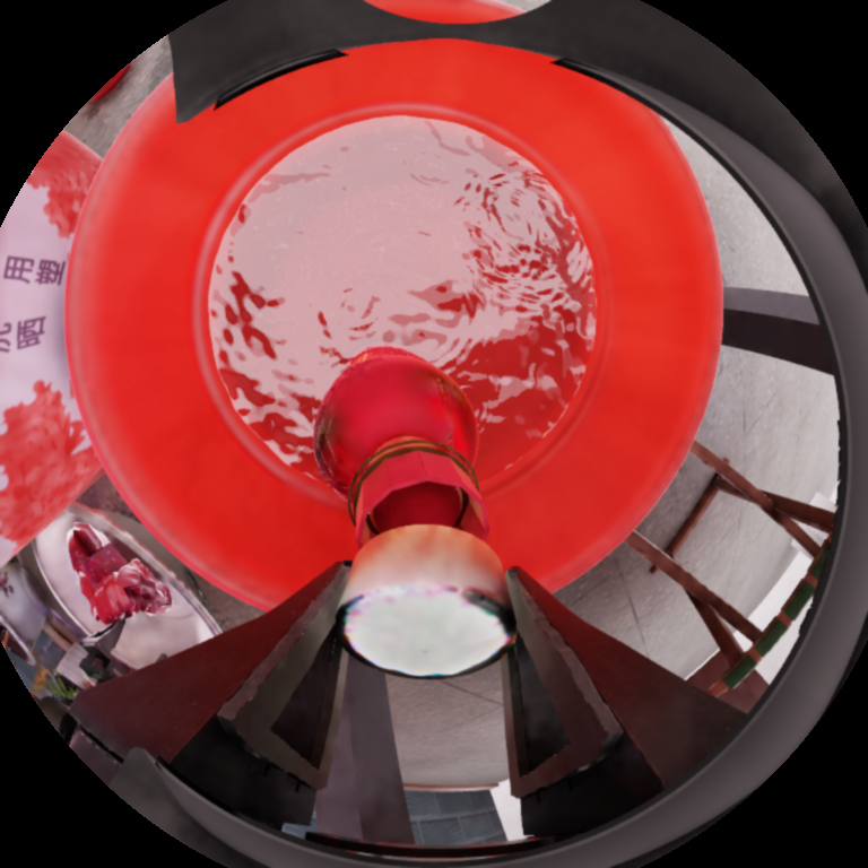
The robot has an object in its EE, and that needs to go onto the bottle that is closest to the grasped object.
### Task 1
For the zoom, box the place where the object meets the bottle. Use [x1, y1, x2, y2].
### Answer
[260, 460, 520, 720]
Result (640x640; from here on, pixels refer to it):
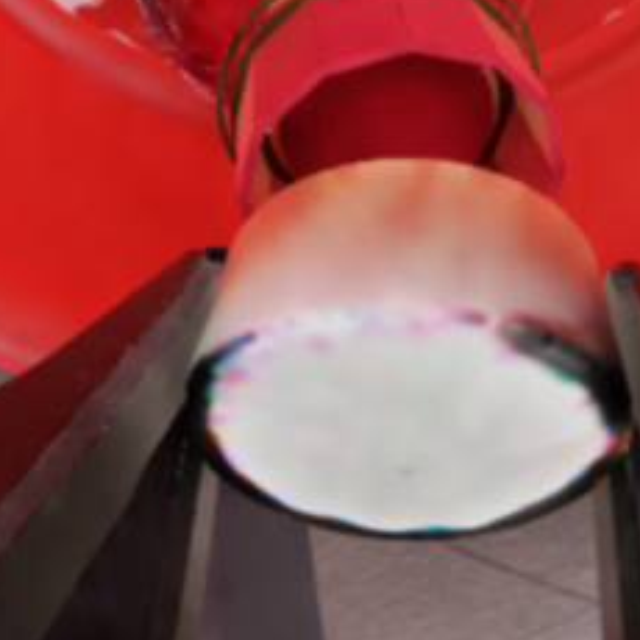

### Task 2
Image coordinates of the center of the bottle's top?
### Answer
[407, 189]

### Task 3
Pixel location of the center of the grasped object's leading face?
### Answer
[412, 299]

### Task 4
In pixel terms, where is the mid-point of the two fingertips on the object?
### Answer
[413, 300]

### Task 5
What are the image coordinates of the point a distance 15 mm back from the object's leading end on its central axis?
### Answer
[407, 397]

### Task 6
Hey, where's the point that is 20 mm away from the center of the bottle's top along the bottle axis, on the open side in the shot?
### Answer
[442, 307]

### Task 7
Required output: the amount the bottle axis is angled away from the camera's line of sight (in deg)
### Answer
39

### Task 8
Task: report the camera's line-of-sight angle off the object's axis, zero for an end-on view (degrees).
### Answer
47

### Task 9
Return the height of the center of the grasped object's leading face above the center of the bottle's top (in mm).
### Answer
6.6

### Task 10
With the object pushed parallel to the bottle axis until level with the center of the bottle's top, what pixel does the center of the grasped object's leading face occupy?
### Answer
[402, 264]

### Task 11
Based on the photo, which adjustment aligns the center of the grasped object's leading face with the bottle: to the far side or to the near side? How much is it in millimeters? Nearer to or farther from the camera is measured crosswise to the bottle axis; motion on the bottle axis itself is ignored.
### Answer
12.0 mm to the near side

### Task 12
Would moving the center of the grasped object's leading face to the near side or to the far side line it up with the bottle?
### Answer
Near side

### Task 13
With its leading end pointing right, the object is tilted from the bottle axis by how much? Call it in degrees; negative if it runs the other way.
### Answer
12
